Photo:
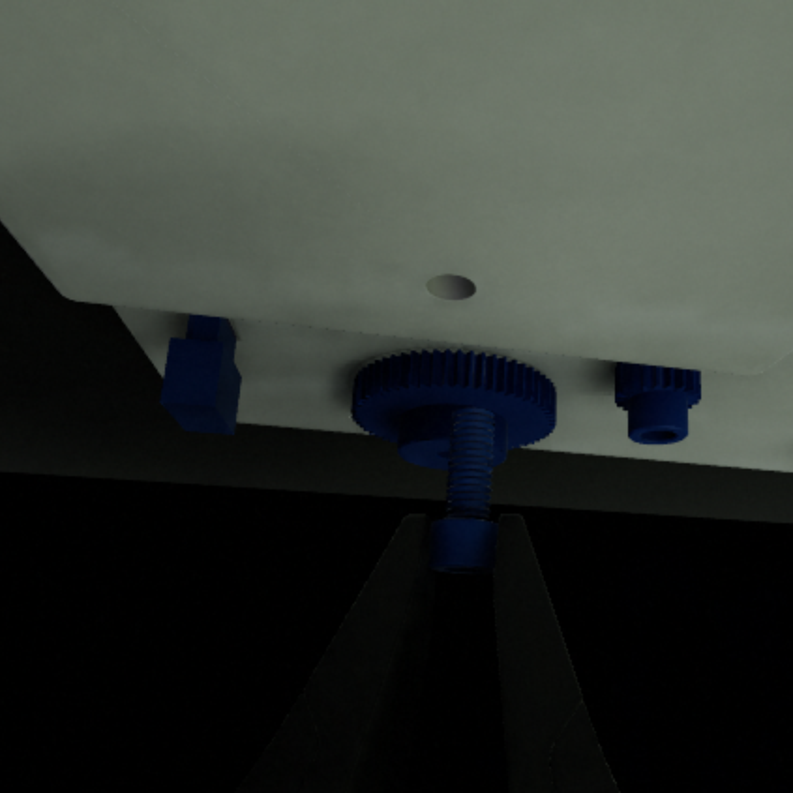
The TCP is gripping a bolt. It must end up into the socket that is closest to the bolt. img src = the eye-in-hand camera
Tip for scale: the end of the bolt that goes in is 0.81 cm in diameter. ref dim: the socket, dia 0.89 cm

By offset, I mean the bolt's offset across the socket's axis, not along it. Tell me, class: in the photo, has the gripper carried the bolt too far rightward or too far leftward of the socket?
It has carried it too far rightward.
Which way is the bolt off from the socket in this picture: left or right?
right
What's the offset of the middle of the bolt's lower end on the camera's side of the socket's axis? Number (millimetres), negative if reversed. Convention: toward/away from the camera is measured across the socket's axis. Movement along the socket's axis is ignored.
-4
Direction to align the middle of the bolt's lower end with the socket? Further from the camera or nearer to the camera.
nearer
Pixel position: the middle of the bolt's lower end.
[473, 415]
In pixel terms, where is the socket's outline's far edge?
[450, 300]
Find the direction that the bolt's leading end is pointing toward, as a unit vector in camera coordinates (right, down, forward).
[0.05, -0.97, 0.23]
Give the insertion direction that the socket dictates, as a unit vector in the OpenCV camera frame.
[0.04, -0.97, 0.24]
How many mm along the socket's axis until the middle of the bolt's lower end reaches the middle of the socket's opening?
23 mm
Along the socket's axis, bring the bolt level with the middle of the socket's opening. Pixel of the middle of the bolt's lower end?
[478, 301]
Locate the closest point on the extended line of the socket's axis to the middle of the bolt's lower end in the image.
[444, 405]
